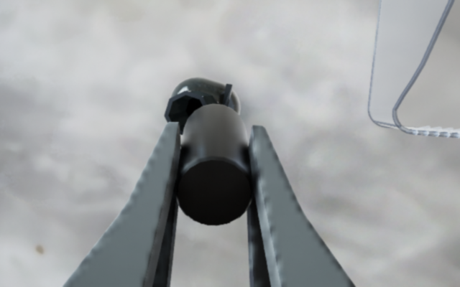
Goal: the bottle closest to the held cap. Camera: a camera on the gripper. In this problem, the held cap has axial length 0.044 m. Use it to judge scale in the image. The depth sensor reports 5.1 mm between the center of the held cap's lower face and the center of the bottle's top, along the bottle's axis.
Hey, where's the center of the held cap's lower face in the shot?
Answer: (214, 133)
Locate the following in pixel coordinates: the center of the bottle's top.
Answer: (187, 114)
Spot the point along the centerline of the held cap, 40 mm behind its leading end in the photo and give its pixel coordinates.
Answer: (214, 186)
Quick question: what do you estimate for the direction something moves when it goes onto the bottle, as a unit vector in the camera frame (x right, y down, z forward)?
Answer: [0.05, -0.11, 0.99]
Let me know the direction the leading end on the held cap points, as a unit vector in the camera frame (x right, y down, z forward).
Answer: [-0.03, -0.34, 0.94]
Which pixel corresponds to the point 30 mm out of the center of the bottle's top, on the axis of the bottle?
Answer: (170, 118)
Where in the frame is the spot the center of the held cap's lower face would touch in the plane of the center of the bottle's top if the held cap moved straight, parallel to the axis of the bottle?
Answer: (216, 132)
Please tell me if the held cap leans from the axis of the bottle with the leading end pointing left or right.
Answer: left
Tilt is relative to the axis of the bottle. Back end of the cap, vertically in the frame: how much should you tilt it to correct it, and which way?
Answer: 14°, up
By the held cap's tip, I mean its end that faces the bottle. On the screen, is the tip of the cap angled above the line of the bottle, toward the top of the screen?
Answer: Yes
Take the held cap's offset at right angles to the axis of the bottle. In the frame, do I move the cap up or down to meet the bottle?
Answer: up
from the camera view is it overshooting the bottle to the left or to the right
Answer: to the right
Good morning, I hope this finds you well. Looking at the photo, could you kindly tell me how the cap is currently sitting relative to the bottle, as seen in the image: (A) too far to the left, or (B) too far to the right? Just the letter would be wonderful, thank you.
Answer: B
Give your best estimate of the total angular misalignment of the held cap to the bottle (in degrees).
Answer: 14°
